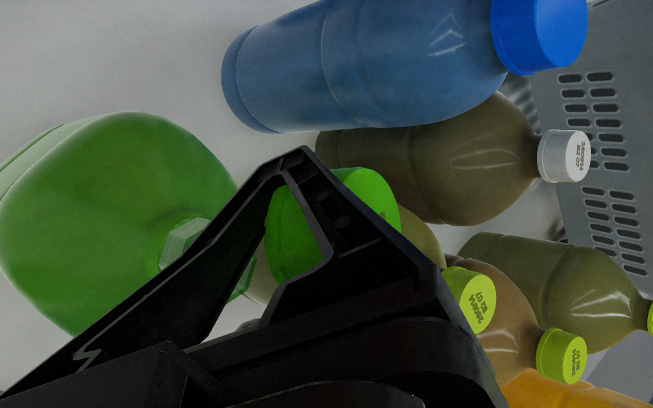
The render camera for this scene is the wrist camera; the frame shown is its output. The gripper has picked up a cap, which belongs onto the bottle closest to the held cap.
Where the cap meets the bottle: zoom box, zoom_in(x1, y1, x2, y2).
zoom_in(120, 60, 410, 350)
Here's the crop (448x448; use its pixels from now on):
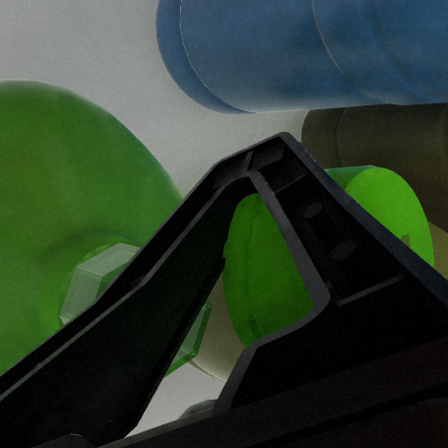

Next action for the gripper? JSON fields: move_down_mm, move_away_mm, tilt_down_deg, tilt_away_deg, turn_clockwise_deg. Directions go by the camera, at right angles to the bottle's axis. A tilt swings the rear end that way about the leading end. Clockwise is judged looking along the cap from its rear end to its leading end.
{"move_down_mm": 14.8, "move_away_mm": -3.6, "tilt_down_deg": 12, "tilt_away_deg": -13, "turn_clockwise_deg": 0}
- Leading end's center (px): (292, 270)
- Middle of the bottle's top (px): (152, 317)
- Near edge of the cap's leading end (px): (224, 238)
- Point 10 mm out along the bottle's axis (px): (175, 326)
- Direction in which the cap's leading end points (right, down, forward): [-0.80, 0.06, 0.60]

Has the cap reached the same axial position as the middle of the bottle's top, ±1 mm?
No
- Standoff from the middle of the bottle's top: 3.44 cm
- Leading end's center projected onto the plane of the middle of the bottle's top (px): (191, 248)
